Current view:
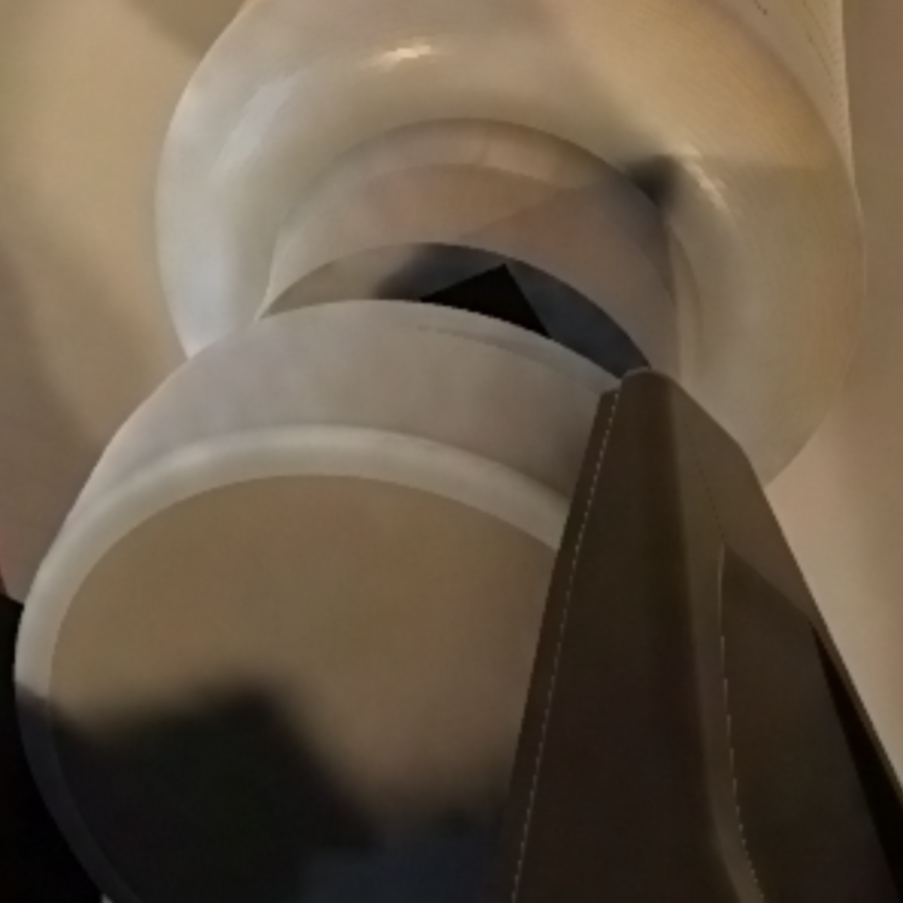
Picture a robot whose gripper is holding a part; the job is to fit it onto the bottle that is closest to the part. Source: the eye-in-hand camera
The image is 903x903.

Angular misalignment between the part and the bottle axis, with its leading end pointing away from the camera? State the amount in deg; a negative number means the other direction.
1
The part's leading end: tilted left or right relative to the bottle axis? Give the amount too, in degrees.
1° right
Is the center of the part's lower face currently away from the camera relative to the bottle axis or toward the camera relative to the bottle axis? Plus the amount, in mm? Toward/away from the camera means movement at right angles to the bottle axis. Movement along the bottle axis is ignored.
6.2 mm toward
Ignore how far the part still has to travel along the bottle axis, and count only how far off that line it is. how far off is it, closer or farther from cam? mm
closer, 6.2 mm
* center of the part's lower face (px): (418, 596)
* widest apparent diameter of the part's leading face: 684 px
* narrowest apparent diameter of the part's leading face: 538 px
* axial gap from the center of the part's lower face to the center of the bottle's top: 24.1 mm
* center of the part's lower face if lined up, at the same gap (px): (388, 675)
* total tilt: 2°
